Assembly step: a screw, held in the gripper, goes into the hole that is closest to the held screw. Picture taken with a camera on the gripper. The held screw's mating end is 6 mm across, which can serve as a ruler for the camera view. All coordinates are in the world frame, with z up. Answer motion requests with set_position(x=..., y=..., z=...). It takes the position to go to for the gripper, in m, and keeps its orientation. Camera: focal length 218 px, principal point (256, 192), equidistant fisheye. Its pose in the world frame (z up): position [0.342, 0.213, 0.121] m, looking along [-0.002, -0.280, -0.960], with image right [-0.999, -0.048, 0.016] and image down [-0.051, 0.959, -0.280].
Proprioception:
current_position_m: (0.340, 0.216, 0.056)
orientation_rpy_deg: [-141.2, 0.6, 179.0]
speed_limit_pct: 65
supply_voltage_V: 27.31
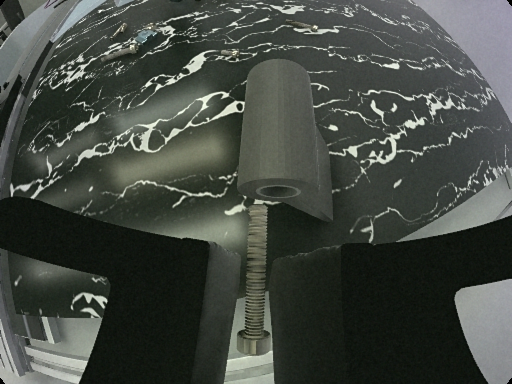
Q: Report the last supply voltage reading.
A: 27.31 V

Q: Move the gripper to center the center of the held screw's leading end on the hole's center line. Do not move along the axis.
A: set_position(x=0.334, y=0.216, z=0.058)
